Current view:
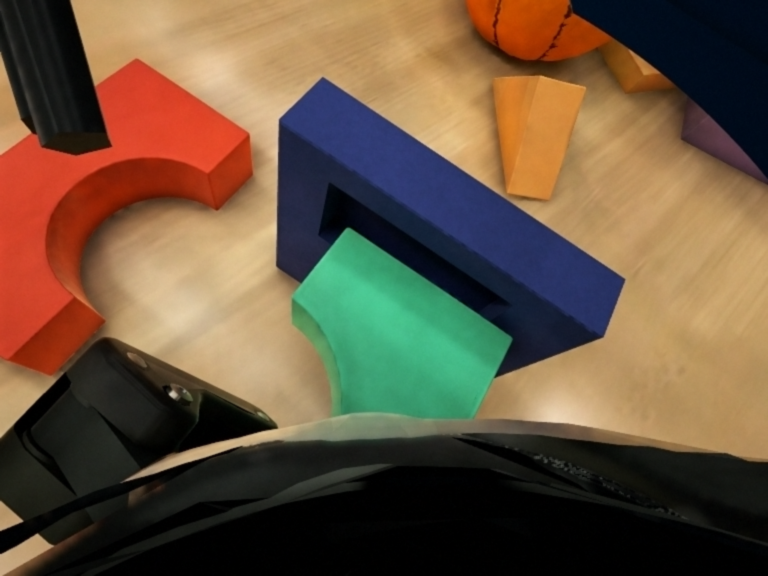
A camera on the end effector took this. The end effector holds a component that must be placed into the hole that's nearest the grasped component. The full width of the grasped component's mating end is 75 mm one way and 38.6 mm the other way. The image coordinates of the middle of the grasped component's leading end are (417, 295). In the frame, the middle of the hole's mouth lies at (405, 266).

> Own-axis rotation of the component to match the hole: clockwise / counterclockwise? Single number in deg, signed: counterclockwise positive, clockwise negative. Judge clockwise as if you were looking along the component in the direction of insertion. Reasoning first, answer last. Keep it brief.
Across its leading end, its midline runs from (342, 244) to (492, 347)
Matched to the hole, that would run from (342, 244) to (492, 347)
So it's rolled about 0°
So: 0

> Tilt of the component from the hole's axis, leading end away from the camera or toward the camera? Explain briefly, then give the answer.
If it were straight, the component would be seen about 64° from end-on
It's seen about 66° from end-on
Its rear end leans 66 - 64 = 2° away from the camera, so its leading end points toward the camera
So: toward

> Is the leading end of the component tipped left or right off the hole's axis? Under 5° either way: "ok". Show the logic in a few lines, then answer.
Leading end at (417, 295)
50 mm back along its center line: (350, 399)
If it were straight, that would be at (352, 399)
The difference has a component of 1.2 px left
At about 2.73 px/mm, that's 1.2 / 2.73 = 0.4 mm
Its rear end leans asin(0.4 / 50) = 0° that way
So: ok

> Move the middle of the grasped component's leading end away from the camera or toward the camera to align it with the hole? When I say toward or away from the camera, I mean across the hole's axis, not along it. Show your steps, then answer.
Leading end at (417, 295), hole at (405, 266)
Gap along the axis ≈ 1.7 mm
Pushed straight in, it lands at (419, 292)
Its miss has a component of 13.9 px away from the camera
Scale that way ≈ 1.16 px/mm
Offset = 13.9 / 1.16 = 12.0 mm
So: toward
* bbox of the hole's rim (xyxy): [318, 181, 513, 335]
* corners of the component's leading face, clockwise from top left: (349, 223), (515, 336), (474, 355), (337, 262)
